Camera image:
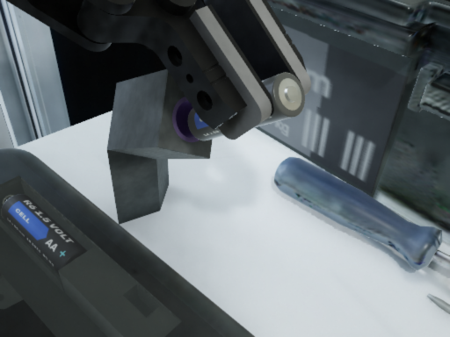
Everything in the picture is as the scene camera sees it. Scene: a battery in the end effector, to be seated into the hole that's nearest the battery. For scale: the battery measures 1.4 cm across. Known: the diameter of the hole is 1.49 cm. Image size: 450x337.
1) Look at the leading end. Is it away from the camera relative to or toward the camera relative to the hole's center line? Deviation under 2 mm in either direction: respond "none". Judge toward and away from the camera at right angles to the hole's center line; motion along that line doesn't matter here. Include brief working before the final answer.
Leading end at [201, 123], hole at [191, 119]
Gap along the axis ≈ 4.7 mm
Pushed straight in, it lands at [194, 124]
Its miss has a component of 2.5 px away from the camera
Scale that way ≈ 1.98 px/mm
Offset = 2.5 / 1.98 = 1.3 mm
=> none
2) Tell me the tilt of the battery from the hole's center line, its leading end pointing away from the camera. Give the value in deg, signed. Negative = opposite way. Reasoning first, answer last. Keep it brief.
Leading end at [201, 123]
30 mm back along its center line: [251, 107]
If it were straight, that would be at [256, 117]
The difference has a component of 3.3 px toward the camera
At about 2.05 px/mm, that's 3.3 / 2.05 = 1.6 mm
Its tail end leans asin(1.6 / 30) = 3° that way, so its leading end points away from the camera
=> 3
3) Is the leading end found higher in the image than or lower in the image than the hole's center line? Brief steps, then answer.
Leading end at [201, 123], hole at [191, 119]
Gap along the axis ≈ 4.7 mm
Pushed straight in, it lands at [194, 124]
Its miss has a component of 5.2 px down in the image
Scale that way ≈ 2.51 px/mm
Offset = 5.2 / 2.51 = 2.1 mm
=> Lower
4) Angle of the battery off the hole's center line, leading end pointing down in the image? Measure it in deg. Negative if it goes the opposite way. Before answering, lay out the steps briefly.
Leading end at [201, 123]
30 mm back along its center line: [251, 107]
If it were straight, that would be at [256, 117]
The difference has a component of 11.1 px up in the image
At about 2.94 px/mm, that's 11.1 / 2.94 = 3.8 mm
Its tail end leans asin(3.8 / 30) = 7° that way, so its leading end points down in the image
=> 7
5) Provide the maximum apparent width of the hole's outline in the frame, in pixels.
38 px
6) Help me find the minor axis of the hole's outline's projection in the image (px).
30 px
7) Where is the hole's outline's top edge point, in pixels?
[189, 100]
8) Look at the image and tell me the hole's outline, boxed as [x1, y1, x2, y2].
[176, 100, 205, 137]
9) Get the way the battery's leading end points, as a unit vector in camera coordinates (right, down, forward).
[-0.60, 0.10, 0.79]
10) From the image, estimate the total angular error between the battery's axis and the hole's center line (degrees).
8°
